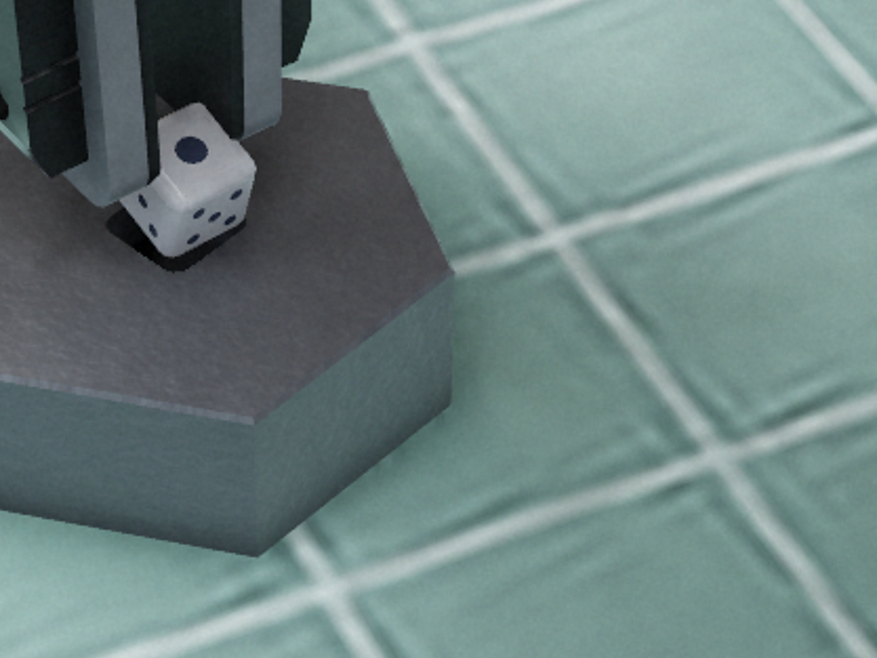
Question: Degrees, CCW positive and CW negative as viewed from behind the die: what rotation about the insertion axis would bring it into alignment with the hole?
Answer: 9.6°
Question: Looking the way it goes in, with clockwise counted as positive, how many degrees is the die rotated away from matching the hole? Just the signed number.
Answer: +9.6
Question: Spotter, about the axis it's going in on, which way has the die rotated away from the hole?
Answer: Clockwise
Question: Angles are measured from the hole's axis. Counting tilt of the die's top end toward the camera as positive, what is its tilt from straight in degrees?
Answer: 12.9°
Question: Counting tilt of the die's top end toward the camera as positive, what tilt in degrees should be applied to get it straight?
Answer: -12.9°
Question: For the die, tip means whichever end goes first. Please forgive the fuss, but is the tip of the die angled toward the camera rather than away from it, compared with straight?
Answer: No
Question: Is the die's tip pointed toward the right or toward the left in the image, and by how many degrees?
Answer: Toward the left, 8.3°
